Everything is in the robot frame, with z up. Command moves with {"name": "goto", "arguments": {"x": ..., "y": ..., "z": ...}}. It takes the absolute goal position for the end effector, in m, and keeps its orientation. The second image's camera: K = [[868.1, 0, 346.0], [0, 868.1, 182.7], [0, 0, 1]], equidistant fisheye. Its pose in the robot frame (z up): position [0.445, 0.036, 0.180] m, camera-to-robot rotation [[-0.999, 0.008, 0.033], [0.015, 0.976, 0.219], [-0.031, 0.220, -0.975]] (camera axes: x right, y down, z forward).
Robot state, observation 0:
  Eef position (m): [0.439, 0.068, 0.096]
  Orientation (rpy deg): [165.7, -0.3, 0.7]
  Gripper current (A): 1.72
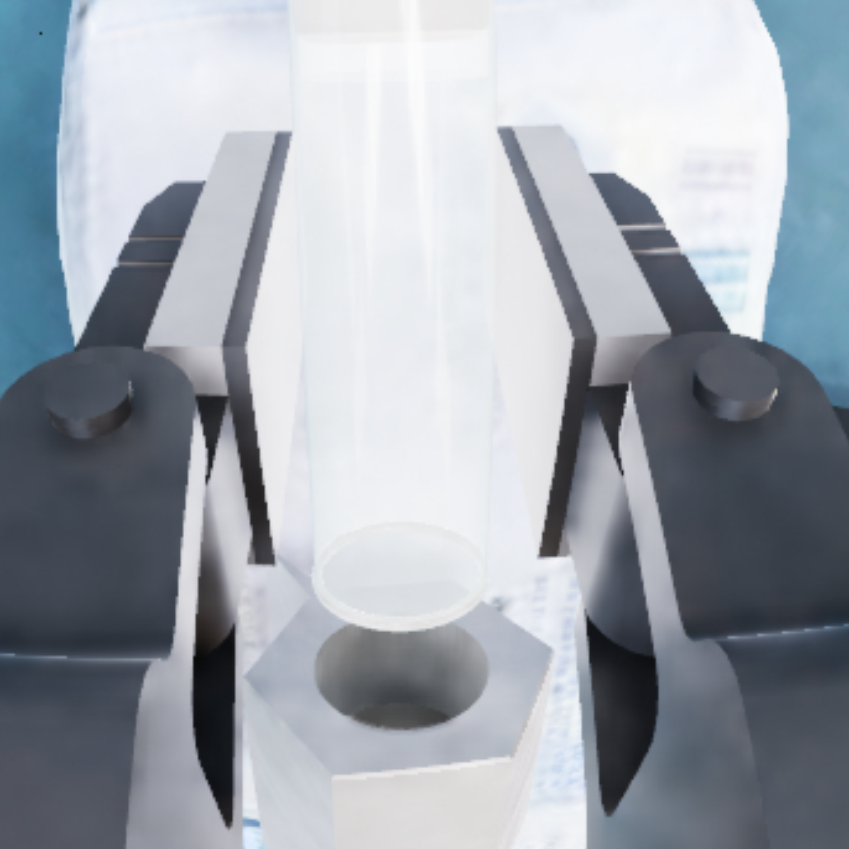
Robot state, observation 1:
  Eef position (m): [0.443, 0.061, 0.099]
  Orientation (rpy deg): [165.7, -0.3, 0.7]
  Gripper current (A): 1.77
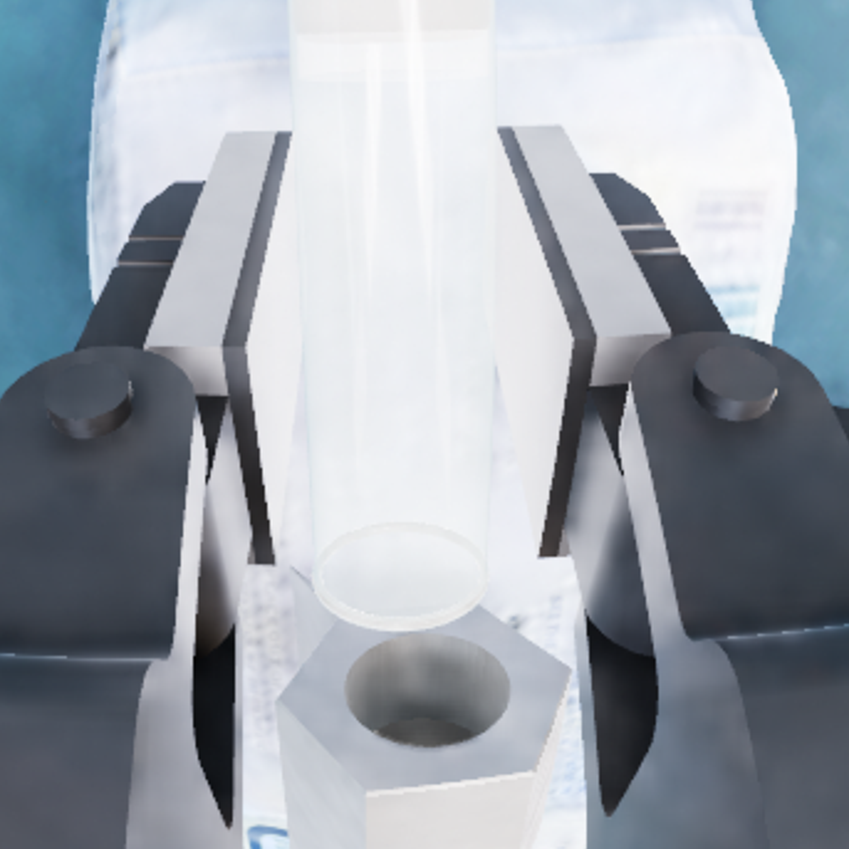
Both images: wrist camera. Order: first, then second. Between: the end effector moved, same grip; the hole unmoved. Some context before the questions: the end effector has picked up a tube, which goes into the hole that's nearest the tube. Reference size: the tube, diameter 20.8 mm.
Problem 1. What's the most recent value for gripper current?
1.77 A
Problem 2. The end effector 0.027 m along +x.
{"name": "goto", "arguments": {"x": 0.470, "y": 0.061, "z": 0.099}}
